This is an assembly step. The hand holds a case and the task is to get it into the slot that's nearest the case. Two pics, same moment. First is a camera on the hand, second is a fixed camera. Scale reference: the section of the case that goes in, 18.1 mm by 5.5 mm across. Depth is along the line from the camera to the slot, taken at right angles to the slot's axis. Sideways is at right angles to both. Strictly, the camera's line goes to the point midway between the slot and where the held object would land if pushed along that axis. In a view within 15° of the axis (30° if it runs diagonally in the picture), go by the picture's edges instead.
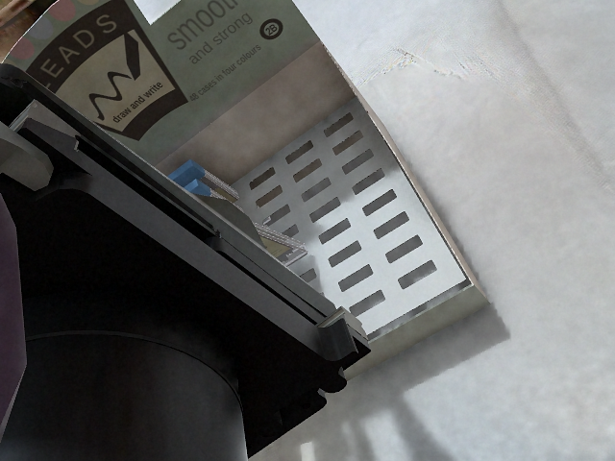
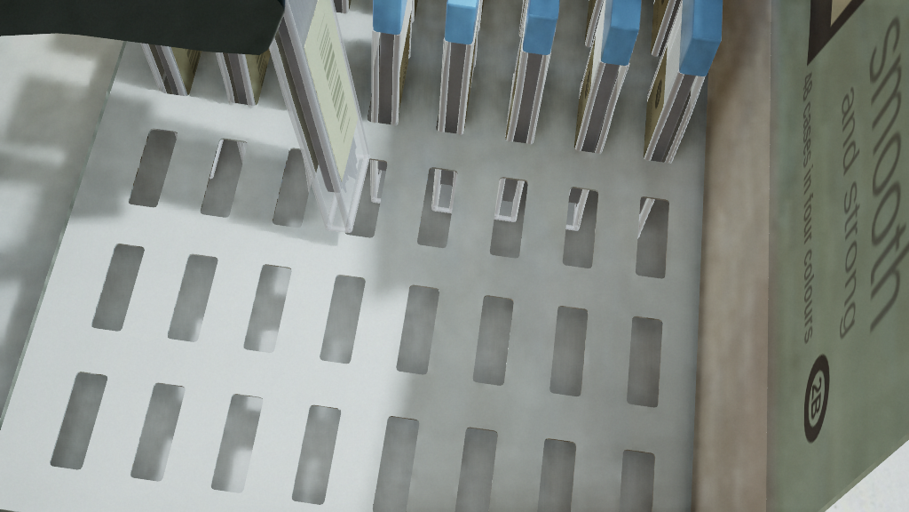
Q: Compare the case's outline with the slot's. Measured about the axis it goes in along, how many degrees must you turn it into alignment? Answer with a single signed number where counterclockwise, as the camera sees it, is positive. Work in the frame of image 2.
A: +1.5 degrees

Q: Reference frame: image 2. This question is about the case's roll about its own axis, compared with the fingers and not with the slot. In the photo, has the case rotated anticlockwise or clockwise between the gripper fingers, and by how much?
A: It has rotated 6.8° clockwise between the fingers.

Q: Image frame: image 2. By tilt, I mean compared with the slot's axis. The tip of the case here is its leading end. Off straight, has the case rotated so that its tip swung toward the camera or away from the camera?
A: Toward the camera

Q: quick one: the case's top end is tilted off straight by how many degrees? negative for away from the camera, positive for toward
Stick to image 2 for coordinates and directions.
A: -4.6°

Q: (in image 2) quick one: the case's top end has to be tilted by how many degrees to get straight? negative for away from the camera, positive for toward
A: +4.6°

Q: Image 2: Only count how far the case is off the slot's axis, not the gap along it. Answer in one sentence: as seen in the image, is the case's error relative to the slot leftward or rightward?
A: Its error is leftward.

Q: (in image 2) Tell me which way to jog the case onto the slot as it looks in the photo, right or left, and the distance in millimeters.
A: Right, 3.4 millimeters

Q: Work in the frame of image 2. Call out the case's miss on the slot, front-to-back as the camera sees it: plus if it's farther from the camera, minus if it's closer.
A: -2.0 mm

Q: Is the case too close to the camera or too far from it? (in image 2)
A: Too close

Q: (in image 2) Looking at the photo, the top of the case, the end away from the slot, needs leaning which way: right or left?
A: right
